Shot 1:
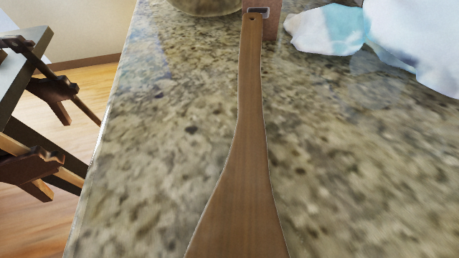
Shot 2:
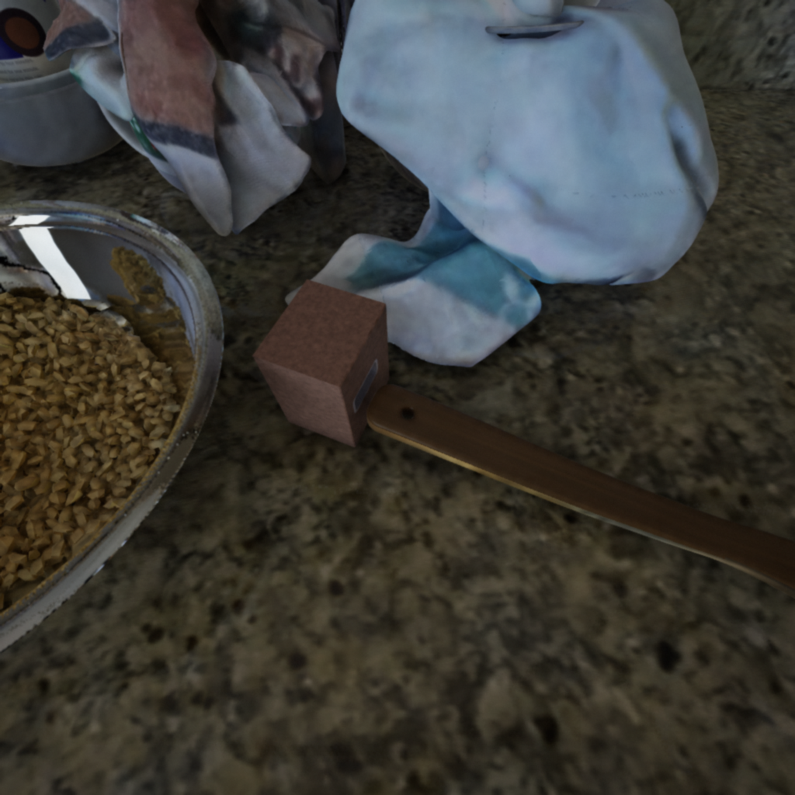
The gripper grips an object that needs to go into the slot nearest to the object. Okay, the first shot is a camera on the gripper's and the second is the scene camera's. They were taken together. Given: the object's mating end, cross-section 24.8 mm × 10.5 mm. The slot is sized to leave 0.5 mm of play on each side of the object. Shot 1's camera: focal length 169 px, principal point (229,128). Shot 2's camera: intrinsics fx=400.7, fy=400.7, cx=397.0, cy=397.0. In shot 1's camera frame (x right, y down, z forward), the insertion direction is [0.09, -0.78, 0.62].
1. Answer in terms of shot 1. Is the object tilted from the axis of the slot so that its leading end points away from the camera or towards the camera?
towards

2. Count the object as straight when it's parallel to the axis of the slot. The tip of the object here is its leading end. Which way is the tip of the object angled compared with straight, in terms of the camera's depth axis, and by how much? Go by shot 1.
Toward the camera, 4°

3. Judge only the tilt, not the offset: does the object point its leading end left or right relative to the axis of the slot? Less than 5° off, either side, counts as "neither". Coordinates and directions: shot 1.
neither

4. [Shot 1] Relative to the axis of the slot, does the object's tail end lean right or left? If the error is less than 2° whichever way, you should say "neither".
neither
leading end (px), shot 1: (252,16)
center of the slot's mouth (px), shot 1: (258,13)
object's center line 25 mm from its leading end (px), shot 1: (252,25)
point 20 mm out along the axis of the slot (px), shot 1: (258,18)
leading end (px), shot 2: (371,402)
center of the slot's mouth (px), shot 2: (366,385)
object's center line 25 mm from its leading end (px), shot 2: (417,421)
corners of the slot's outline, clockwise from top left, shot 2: (375,359), (376,372), (356,411), (354,400)
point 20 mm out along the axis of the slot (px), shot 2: (402,398)
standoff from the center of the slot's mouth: 0.60 cm
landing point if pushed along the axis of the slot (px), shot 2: (360,398)
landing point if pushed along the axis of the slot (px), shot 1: (252,14)

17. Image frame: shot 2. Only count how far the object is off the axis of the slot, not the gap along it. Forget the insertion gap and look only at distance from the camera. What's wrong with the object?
Too close to the camera.

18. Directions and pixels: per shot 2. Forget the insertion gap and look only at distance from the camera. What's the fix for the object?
Move it away from the camera.

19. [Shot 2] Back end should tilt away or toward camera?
toward

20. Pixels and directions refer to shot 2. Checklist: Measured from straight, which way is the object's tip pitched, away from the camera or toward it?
The tip is pitched 4° toward the camera.
